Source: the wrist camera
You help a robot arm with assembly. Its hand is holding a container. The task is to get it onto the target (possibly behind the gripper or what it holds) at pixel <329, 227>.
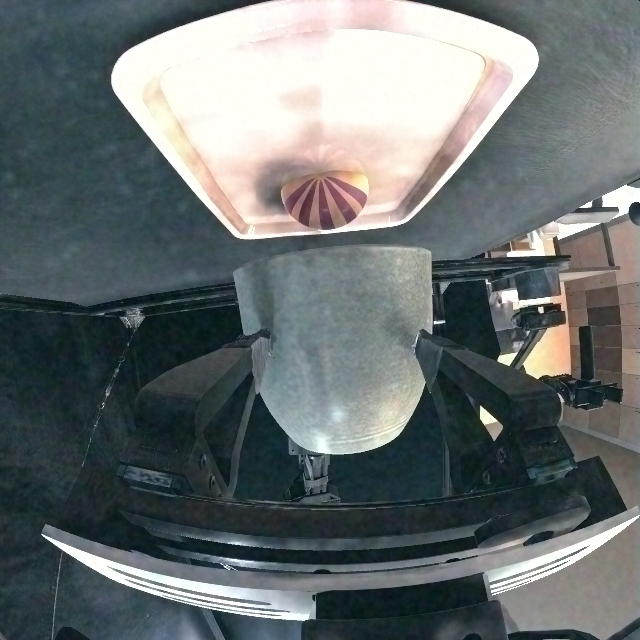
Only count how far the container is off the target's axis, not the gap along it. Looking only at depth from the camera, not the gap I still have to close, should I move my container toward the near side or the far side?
Toward the near side.

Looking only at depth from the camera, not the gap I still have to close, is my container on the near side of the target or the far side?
It's on the far side.

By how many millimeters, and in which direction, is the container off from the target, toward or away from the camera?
5.8 mm away from the camera

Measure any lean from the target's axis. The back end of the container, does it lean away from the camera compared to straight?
Yes

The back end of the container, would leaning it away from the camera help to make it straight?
No

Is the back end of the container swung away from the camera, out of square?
Yes
